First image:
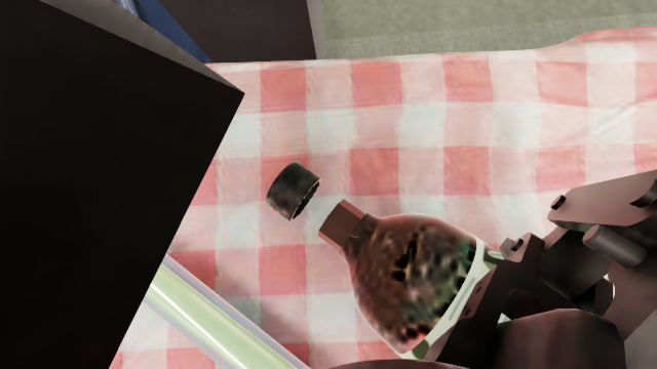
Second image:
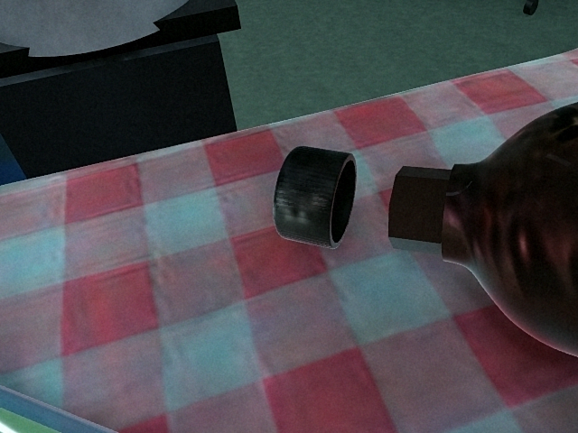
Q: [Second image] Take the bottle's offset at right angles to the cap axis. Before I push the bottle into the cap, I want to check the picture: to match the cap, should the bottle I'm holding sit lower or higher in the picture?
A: lower
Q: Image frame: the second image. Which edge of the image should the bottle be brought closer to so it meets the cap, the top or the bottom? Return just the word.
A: bottom
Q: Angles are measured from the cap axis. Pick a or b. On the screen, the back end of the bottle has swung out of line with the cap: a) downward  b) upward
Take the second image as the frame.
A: b
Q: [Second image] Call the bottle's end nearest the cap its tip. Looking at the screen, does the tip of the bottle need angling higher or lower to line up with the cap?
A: Higher
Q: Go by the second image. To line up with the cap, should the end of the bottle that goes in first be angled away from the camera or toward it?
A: toward
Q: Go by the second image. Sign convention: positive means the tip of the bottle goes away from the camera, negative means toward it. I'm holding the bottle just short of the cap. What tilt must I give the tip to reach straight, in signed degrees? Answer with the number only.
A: -5
